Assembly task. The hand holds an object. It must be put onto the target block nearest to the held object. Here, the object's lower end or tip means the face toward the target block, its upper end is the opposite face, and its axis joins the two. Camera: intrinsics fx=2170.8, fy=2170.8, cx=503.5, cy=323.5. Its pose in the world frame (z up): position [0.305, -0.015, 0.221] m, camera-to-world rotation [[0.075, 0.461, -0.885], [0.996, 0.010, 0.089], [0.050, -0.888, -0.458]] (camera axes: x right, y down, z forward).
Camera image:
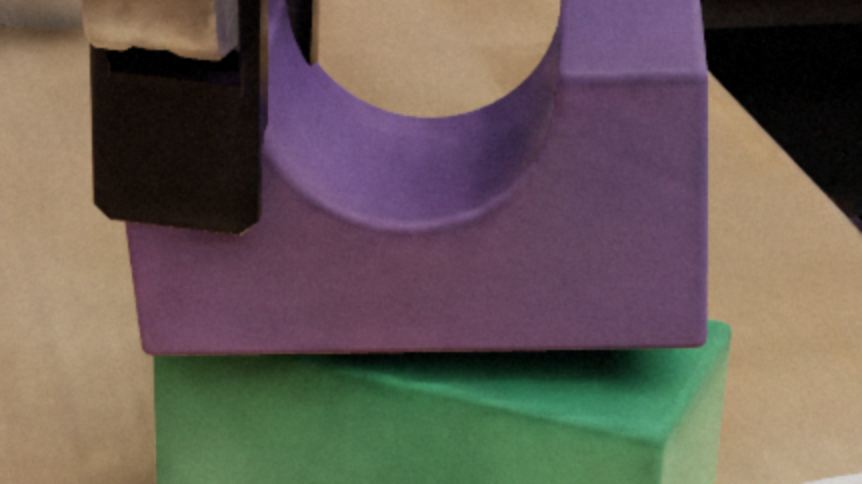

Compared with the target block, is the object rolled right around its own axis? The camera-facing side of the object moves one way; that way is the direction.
Yes
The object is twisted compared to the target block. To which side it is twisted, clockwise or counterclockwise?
Counterclockwise
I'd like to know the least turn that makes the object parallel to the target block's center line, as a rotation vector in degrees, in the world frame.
[-5, 0, 0]
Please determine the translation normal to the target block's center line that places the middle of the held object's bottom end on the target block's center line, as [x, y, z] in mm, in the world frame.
[-0.4, 2.1, 0.0]
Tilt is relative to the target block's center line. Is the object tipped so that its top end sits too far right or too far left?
left
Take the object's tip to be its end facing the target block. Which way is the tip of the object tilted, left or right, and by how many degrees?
Right, 5 degrees
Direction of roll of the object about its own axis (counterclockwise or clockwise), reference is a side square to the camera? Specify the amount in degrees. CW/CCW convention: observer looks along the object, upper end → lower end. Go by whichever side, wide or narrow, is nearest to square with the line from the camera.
6° clockwise
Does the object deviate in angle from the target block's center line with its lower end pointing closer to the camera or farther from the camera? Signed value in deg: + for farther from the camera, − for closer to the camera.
0
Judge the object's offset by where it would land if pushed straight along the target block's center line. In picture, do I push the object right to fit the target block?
Yes
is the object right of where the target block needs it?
no
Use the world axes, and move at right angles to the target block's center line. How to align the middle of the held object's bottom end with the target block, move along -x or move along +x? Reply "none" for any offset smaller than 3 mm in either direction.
none
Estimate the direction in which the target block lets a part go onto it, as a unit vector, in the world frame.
[0.00, 0.00, -1.00]
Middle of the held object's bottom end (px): (432, 291)
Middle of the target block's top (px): (446, 321)
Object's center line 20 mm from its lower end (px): (424, 159)
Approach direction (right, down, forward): [-0.05, 0.89, 0.46]
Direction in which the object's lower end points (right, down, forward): [0.04, 0.88, 0.46]
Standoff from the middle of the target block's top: 4.9 mm
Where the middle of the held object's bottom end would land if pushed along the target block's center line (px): (431, 322)
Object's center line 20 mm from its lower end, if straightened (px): (437, 159)
